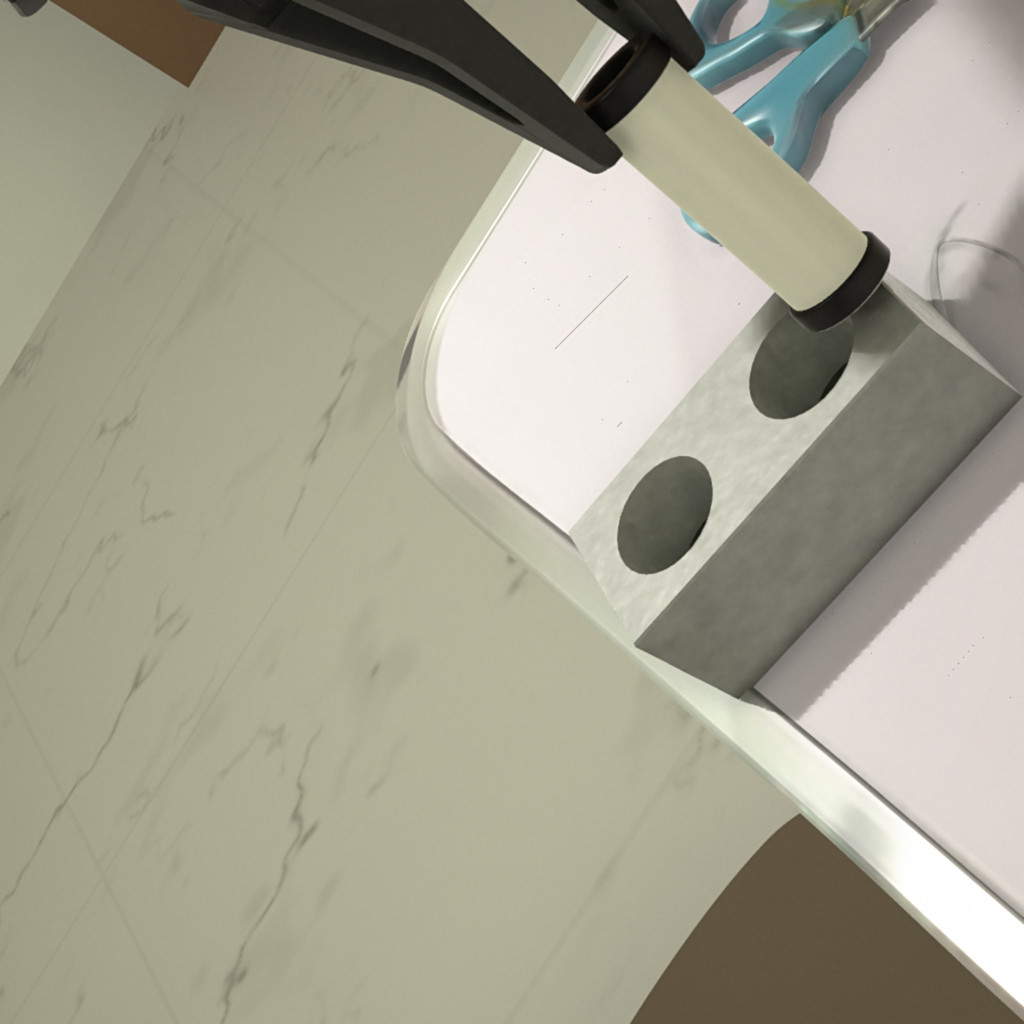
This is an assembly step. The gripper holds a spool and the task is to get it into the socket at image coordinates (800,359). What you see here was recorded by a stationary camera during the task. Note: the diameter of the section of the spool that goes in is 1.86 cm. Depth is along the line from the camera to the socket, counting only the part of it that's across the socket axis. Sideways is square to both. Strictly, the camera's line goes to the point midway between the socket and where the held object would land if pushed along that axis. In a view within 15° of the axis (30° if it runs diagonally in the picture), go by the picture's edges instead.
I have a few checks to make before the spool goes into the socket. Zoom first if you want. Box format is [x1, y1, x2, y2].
[444, 0, 1024, 580]
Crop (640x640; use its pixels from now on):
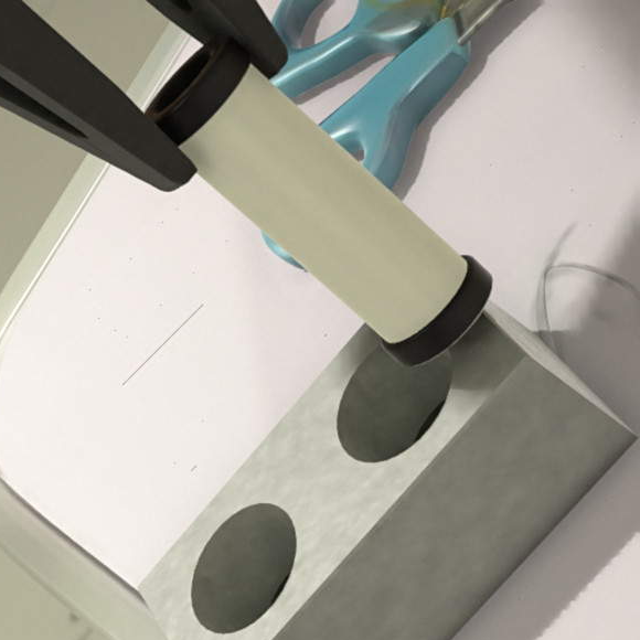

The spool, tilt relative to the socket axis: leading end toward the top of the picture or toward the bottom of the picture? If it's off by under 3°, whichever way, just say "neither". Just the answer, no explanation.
down

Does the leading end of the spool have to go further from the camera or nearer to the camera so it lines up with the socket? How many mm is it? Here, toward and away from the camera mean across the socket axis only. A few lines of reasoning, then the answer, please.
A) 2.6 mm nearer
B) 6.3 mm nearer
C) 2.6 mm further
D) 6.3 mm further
Leading end at [447, 321], socket at [393, 396]
Gap along the axis ≈ 5.4 mm
Pushed straight in, it lands at [469, 337]
Its miss has a component of 26.8 px nearer to the camera
Scale that way ≈ 4.26 px/mm
Offset = 26.8 / 4.26 = 6.3 mm
Answer: D

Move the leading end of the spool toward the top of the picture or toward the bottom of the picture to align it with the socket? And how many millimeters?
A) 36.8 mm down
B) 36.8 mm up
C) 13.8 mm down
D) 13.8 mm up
C

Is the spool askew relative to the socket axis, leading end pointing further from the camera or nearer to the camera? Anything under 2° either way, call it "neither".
nearer

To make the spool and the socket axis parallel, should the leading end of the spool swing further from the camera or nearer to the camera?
further
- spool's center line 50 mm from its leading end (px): [208, 91]
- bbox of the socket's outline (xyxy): [336, 330, 452, 462]
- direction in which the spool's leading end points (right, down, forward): [0.73, 0.62, 0.30]
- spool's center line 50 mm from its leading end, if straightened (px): [218, 152]
